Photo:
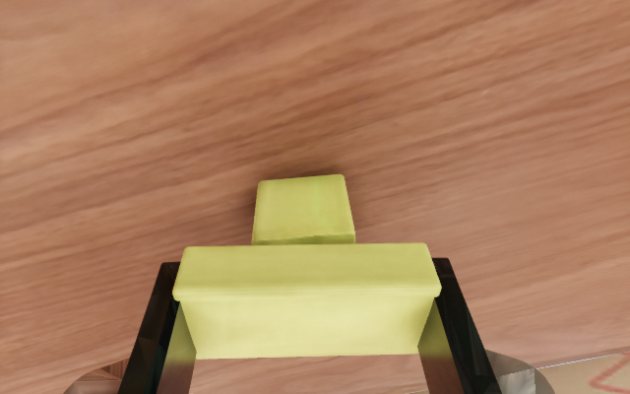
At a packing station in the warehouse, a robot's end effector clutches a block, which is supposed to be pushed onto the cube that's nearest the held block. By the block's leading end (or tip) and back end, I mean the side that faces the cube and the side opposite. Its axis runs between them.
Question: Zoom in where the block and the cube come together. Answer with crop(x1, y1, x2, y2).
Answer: crop(130, 14, 510, 394)
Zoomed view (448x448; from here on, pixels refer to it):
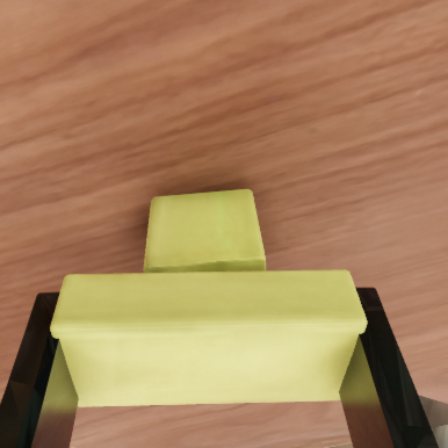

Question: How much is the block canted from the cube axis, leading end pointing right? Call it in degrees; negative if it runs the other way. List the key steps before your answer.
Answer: Leading end at (208, 312)
10 mm back along its center line: (209, 350)
If it were straight, that would be at (209, 348)
The difference has a component of 0.3 px left
At about 4.69 px/mm, that's 0.3 / 4.69 = 0.1 mm
Its back end leans asin(0.1 / 10) = 1° that way, so its leading end points right
=> 1

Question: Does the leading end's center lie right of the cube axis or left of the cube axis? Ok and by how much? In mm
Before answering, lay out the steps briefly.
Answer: Leading end at (208, 312), cube at (208, 306)
Gap along the axis ≈ 6.6 mm
Pushed straight on, it lands at (207, 292)
Its miss has a component of 0.5 px left
Scale that way ≈ 4.09 px/mm
Offset = 0.5 / 4.09 = 0.1 mm
=> Left, 0.1 mm

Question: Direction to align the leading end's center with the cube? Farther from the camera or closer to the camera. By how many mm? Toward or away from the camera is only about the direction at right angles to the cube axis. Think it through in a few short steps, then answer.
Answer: Leading end at (208, 312), cube at (208, 306)
Gap along the axis ≈ 6.6 mm
Pushed straight on, it lands at (207, 292)
Its miss has a component of 14.3 px closer to the camera
Scale that way ≈ 2.89 px/mm
Offset = 14.3 / 2.89 = 4.9 mm
=> Farther, 4.9 mm

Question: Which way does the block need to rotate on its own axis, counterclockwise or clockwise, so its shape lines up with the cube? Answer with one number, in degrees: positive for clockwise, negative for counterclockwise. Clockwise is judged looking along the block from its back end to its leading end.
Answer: -5

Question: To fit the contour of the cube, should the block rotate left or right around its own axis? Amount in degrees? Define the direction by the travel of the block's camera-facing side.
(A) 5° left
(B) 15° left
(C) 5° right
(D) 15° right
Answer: A

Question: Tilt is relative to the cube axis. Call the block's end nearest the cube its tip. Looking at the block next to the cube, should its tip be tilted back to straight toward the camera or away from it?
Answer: Its tip should be tilted back away from the camera.
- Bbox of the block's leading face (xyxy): [63, 267, 350, 352]
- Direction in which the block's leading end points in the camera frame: [-0.03, -0.64, 0.77]
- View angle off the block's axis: 51°
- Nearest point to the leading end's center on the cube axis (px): (209, 327)
